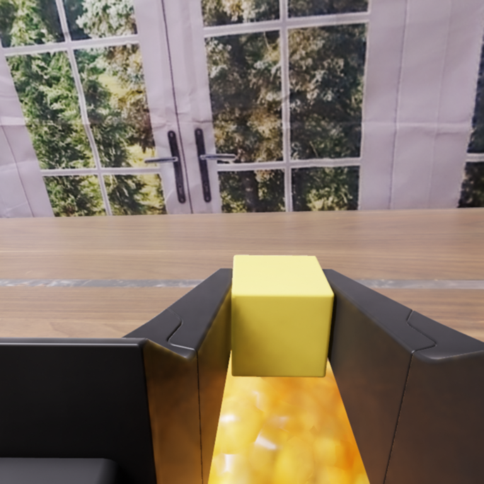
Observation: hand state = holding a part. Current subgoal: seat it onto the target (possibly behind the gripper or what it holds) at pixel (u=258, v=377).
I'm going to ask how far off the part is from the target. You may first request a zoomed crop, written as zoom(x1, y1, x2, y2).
zoom(170, 230, 420, 480)
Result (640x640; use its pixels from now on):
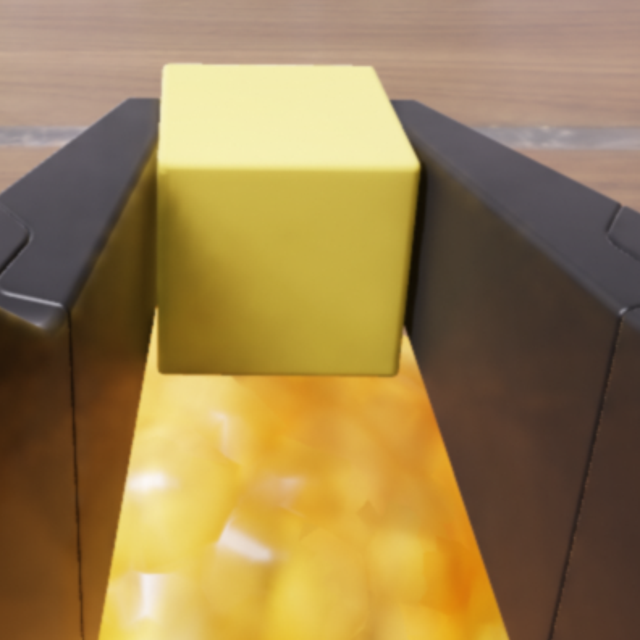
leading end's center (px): (268, 304)
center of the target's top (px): (225, 377)
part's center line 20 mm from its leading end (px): (276, 146)
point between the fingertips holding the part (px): (252, 143)
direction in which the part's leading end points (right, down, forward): [-0.01, 0.94, 0.35]

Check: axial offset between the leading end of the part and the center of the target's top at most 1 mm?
no
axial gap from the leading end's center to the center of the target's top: 16.4 mm
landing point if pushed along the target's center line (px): (274, 417)
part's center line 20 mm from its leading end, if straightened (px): (260, 149)

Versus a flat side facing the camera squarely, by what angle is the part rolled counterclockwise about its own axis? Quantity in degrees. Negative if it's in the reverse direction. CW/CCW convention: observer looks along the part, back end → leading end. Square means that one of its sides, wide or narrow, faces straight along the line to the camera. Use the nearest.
6

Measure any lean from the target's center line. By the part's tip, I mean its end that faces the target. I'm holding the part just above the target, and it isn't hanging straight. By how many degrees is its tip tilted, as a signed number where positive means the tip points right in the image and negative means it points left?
-5°

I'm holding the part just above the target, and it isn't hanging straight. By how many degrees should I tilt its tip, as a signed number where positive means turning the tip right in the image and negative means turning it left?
5°

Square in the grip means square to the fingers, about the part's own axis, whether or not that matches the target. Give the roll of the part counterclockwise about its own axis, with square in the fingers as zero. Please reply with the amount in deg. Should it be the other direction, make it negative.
0

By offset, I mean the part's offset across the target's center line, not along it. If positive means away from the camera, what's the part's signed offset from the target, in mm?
-7.1 mm

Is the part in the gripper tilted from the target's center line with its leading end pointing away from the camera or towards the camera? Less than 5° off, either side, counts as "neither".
neither
